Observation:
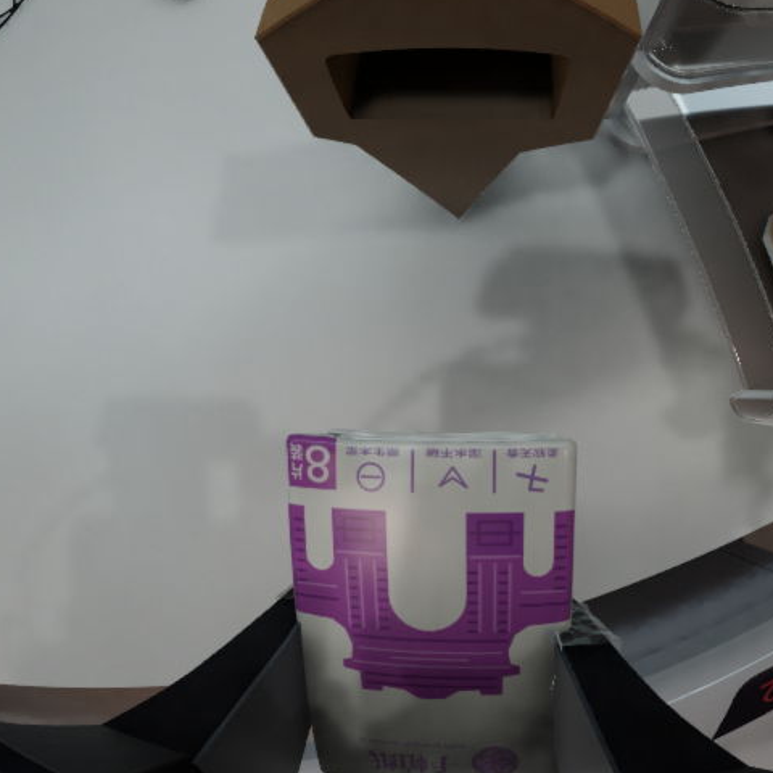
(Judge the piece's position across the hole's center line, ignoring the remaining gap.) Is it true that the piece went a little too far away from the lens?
No
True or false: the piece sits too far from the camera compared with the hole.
False
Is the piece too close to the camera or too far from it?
Too close
